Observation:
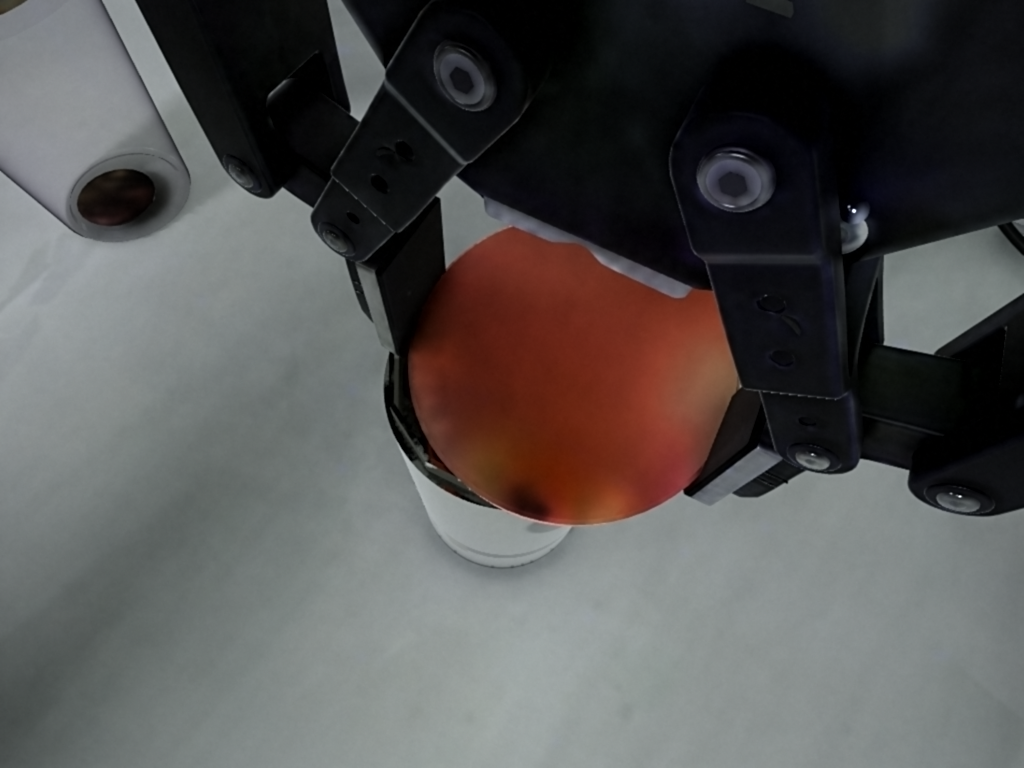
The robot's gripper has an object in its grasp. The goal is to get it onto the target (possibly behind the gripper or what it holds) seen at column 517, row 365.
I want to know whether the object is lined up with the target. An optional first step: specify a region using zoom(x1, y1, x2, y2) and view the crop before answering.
zoom(350, 120, 890, 660)
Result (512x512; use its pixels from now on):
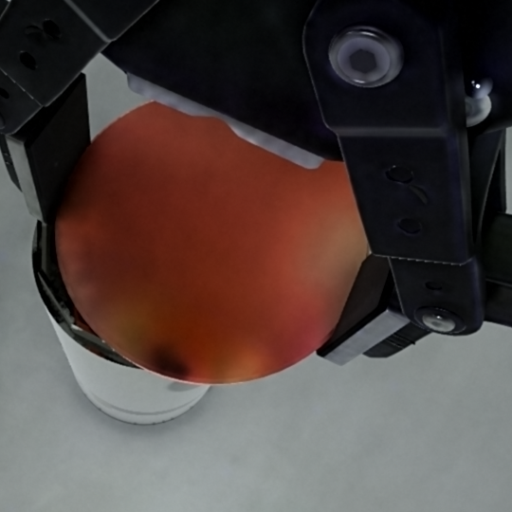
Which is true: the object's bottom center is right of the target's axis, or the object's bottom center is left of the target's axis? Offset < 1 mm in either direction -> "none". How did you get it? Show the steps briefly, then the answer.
Bottom at [208, 236], target at [159, 233]
Gap along the axis ≈ 8.0 mm
Pushed straight on, it lands at [204, 249]
Its miss has a component of 47.5 px right
Scale that way ≈ 3.62 px/mm
Offset = 47.5 / 3.62 = 13.1 mm
So: right
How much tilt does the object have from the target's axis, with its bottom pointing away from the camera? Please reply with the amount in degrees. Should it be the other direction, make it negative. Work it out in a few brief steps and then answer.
If it were straight, the object would be seen about 27° from end-on
It's seen about 21° from end-on
Its tail end leans 27 - 21 = 6° closer to the camera, so its bottom points farther from the camera
So: +6
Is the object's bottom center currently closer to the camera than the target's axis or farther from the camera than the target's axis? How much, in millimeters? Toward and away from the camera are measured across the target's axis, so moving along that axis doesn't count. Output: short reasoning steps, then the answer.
Bottom at [208, 236], target at [159, 233]
Gap along the axis ≈ 8.0 mm
Pushed straight on, it lands at [204, 249]
Its miss has a component of 6.6 px closer to the camera
Scale that way ≈ 3.25 px/mm
Offset = 6.6 / 3.25 = 2.0 mm
So: 2.0 mm closer
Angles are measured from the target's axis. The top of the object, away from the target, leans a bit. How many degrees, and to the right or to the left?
3° to the left
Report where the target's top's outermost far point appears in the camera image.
[182, 134]
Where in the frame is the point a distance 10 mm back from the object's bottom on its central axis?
[211, 222]
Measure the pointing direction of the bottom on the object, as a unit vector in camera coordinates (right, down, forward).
[0.02, 0.32, 0.95]
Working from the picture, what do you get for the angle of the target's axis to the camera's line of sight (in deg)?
27
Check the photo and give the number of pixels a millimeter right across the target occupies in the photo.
3.6
